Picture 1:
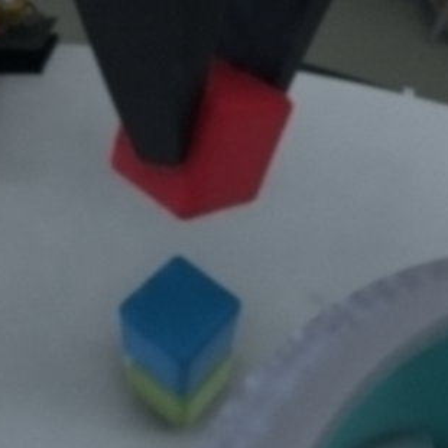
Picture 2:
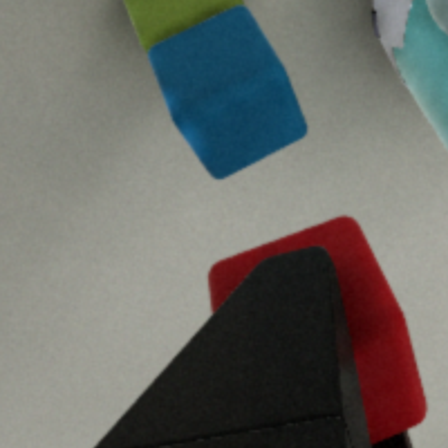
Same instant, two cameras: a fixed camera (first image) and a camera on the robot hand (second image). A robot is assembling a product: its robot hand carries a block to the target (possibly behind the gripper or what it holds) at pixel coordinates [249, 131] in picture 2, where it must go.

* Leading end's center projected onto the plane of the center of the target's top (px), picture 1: (173, 287)
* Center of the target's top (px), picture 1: (180, 302)
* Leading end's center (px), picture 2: (297, 283)
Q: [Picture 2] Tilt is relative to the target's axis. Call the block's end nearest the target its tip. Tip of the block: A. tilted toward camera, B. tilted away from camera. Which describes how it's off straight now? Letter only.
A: B
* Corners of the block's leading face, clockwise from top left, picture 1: (104, 169), (182, 155), (257, 205), (181, 227)
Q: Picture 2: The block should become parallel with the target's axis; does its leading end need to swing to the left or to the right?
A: Left
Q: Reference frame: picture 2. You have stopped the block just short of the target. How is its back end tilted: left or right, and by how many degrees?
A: Left, 5°
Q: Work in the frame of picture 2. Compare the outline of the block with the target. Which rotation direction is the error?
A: Clockwise
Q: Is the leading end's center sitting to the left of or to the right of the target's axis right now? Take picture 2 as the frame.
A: Left
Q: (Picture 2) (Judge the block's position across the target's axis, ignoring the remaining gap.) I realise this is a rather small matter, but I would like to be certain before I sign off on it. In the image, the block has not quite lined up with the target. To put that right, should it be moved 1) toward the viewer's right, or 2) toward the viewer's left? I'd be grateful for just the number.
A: 1
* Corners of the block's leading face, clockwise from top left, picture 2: (204, 260), (350, 206), (377, 303), (248, 353)
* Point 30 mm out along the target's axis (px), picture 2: (303, 239)
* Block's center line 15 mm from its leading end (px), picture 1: (201, 124)
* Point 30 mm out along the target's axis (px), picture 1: (186, 227)
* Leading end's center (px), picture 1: (181, 187)
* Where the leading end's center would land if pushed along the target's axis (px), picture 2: (227, 135)
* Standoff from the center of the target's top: 0.0382 m
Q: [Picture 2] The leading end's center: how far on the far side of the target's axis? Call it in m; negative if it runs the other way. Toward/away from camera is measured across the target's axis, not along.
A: -0.0020
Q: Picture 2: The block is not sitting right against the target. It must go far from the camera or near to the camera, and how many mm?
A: Far from the camera, by 2.0 mm.
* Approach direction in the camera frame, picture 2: [-0.43, -0.67, 0.61]
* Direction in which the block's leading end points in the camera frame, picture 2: [-0.25, -0.45, 0.86]
